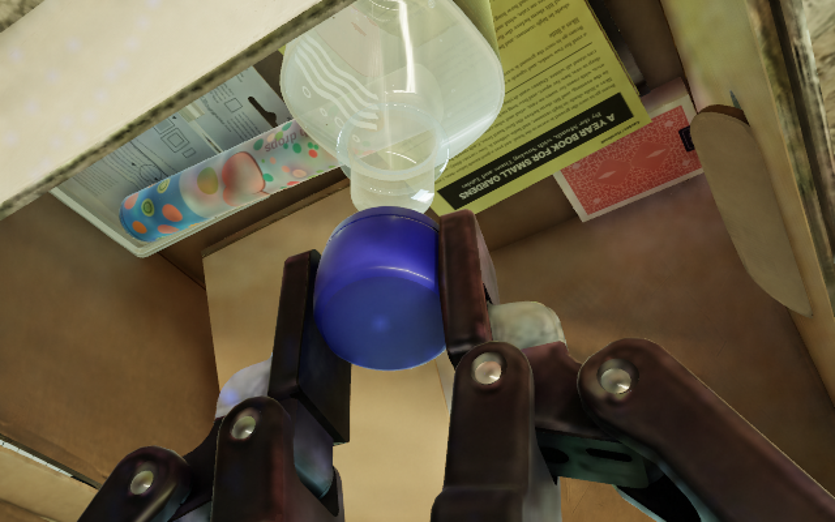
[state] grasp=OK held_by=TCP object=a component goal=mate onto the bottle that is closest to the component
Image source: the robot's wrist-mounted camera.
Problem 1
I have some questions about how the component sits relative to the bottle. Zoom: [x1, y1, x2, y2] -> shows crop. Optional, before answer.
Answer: [120, 0, 540, 420]
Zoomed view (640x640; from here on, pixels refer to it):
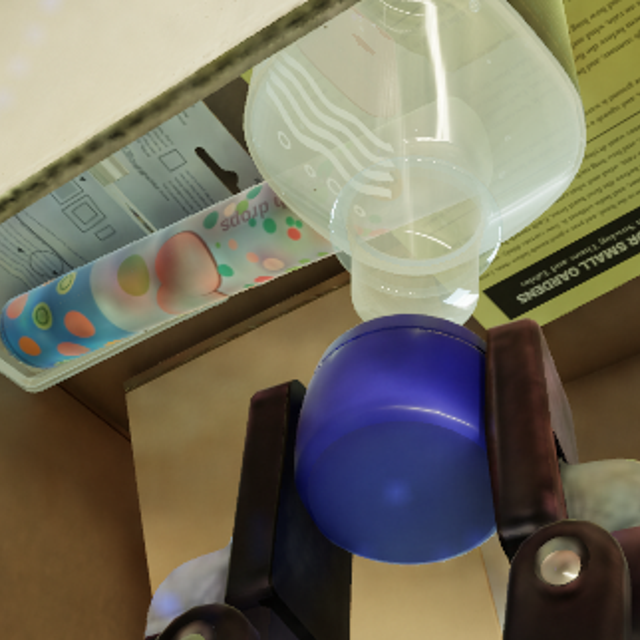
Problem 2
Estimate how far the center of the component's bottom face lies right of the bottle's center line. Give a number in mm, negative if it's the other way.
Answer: 0
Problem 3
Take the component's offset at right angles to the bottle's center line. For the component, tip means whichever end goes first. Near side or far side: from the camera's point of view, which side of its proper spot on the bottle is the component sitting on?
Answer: Near side
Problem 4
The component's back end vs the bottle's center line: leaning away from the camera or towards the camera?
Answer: Towards
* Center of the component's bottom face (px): (411, 391)
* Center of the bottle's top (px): (415, 295)
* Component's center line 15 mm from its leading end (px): (407, 461)
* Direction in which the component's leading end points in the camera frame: [0.00, -0.63, 0.78]
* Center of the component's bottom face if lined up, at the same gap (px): (412, 451)
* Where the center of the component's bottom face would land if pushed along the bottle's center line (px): (413, 235)
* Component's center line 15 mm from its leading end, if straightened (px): (410, 472)
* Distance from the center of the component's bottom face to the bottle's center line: 14 mm
